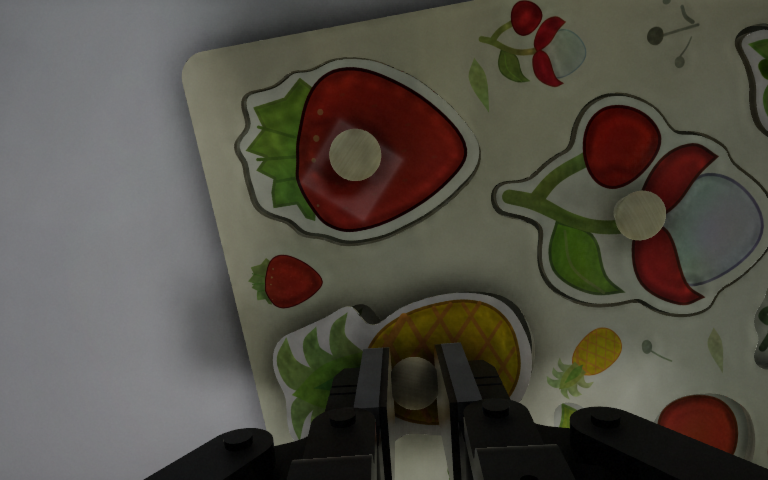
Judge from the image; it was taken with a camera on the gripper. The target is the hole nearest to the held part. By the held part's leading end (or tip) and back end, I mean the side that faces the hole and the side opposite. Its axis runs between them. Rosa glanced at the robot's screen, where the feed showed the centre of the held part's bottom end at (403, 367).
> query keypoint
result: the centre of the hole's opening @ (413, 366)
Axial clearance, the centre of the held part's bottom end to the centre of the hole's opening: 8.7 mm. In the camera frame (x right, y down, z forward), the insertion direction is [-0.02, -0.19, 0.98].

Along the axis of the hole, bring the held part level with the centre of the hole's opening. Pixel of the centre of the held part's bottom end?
(402, 355)
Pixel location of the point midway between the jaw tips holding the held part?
(415, 393)
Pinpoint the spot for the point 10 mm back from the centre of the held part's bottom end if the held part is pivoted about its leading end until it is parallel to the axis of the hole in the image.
(405, 383)
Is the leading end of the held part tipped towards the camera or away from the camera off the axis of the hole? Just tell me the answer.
away
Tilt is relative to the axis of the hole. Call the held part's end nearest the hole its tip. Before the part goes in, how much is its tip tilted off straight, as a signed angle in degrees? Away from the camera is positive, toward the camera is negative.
+16°
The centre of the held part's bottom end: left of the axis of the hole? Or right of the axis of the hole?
left
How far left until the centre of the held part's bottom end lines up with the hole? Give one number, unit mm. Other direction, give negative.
-3
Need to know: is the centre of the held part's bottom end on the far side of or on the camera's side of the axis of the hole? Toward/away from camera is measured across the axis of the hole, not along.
camera's side
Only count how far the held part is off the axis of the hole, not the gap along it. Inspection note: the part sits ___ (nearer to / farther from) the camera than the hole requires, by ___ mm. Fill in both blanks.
Nearer to, 4 mm
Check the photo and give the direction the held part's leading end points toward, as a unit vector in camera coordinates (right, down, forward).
[0.03, 0.09, 1.00]
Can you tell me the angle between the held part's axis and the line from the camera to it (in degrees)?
7
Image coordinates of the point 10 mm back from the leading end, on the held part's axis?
(404, 372)
